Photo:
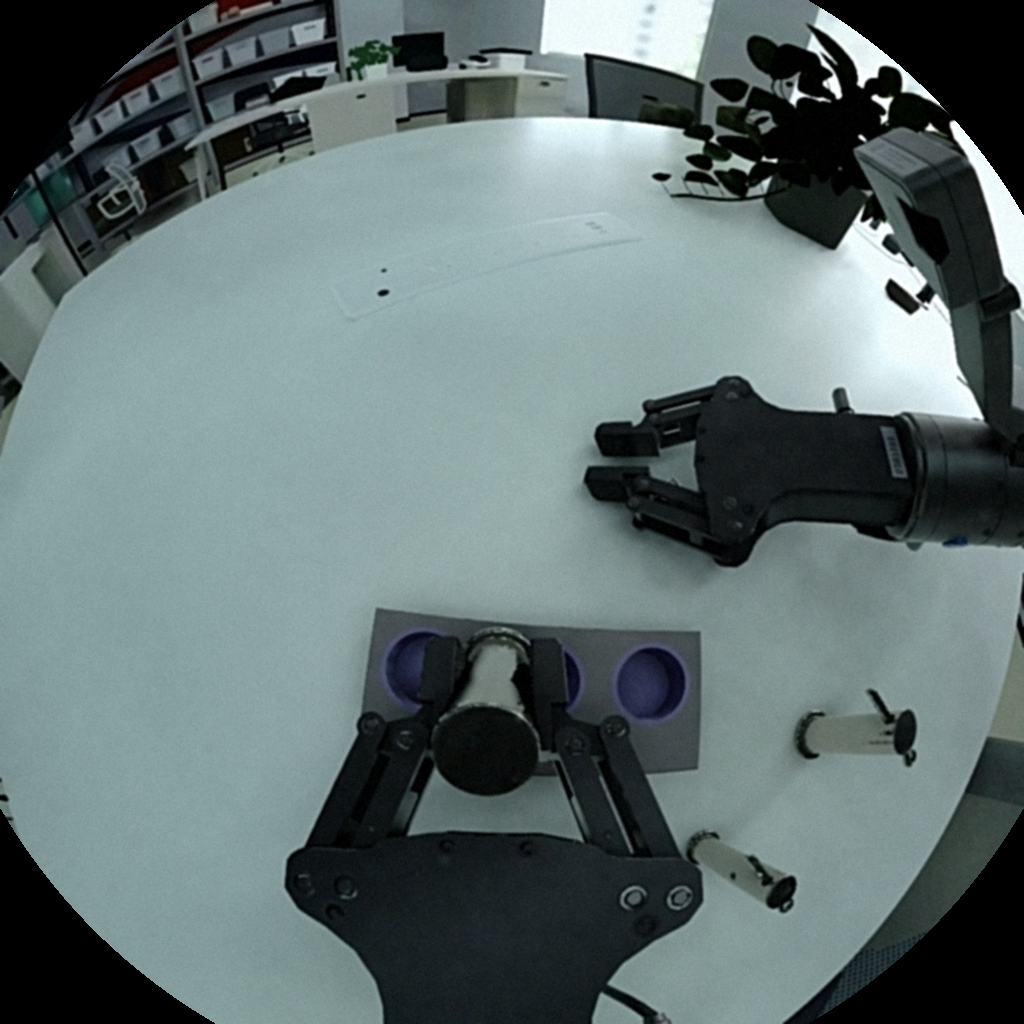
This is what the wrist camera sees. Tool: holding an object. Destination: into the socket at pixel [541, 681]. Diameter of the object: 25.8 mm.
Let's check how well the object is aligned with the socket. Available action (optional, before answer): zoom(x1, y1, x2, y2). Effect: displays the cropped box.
zoom(320, 500, 650, 830)
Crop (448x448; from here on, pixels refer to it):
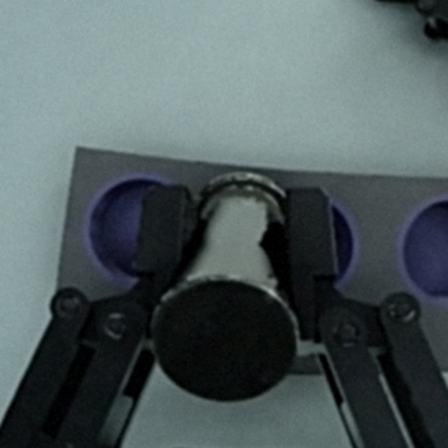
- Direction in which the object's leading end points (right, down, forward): [0.01, 0.12, 0.99]
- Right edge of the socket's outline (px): (353, 244)

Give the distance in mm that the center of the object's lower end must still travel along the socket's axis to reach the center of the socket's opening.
Can't tell exactly from nearly end-on: probably 2 to 17 mm. A look from the side would help.
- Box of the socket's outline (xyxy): [247, 194, 352, 298]
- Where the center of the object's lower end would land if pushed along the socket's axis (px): (242, 225)
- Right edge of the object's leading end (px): (296, 224)

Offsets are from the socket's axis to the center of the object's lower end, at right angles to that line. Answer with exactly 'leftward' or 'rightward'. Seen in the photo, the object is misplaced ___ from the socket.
leftward

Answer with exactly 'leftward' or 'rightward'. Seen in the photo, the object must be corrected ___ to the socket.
rightward
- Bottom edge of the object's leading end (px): (243, 272)
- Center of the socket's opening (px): (300, 246)

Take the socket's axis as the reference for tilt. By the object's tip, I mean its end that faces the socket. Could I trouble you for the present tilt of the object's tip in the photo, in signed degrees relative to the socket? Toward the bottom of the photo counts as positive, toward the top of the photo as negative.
-18°

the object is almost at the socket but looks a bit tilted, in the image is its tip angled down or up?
its tip is angled up.
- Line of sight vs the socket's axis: 7 degrees
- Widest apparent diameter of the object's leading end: 107 px
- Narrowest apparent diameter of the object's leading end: 100 px

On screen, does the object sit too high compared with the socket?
Yes
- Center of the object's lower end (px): (242, 223)

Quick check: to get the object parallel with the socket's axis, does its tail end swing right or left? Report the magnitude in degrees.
Right, 3 degrees
